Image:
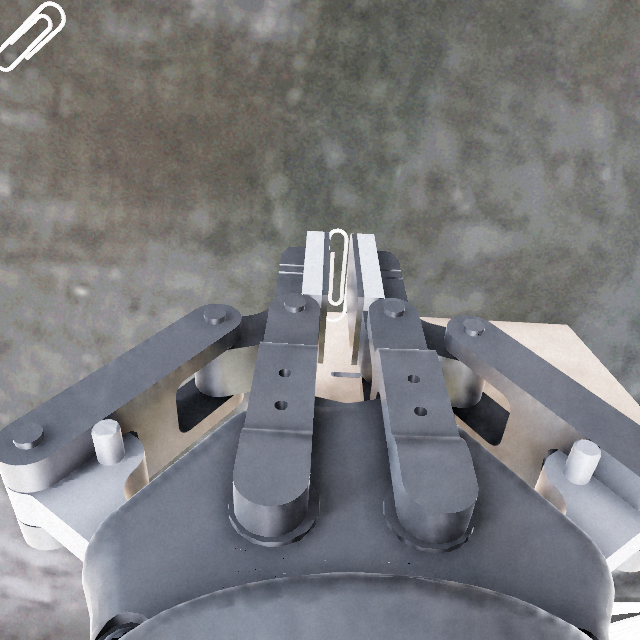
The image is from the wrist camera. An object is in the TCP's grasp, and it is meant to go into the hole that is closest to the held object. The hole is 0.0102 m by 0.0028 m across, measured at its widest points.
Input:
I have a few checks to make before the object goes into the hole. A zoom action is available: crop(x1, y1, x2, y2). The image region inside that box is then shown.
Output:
crop(220, 210, 450, 440)
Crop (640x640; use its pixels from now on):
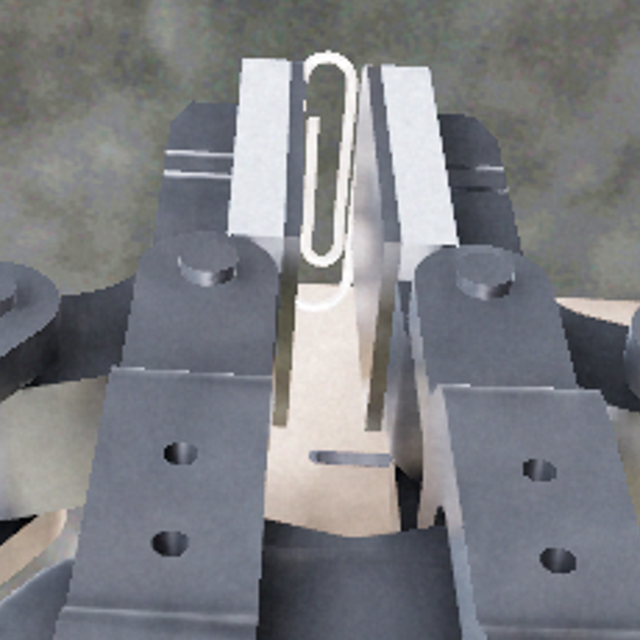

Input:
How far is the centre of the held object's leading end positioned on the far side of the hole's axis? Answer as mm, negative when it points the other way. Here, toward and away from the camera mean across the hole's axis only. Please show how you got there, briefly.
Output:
Leading end at (312, 311), hole at (361, 459)
Gap along the axis ≈ 13.2 mm
Pushed straight in, it lands at (304, 414)
Its miss has a component of 39.1 px away from the camera
Scale that way ≈ 4.17 px/mm
Offset = 39.1 / 4.17 = 9.4 mm
Answer: +9.4

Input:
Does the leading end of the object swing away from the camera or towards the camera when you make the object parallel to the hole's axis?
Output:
away

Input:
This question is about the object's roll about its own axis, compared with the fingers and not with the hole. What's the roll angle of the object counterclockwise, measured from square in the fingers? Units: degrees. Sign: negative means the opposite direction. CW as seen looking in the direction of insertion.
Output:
+2
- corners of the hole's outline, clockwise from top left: (314, 450), (405, 455), (407, 467), (315, 463)
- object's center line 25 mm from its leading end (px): (332, 90)
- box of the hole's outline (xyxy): [314, 450, 407, 467]
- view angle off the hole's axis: 61°
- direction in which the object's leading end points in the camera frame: [-0.08, 0.97, 0.22]
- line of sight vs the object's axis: 77°
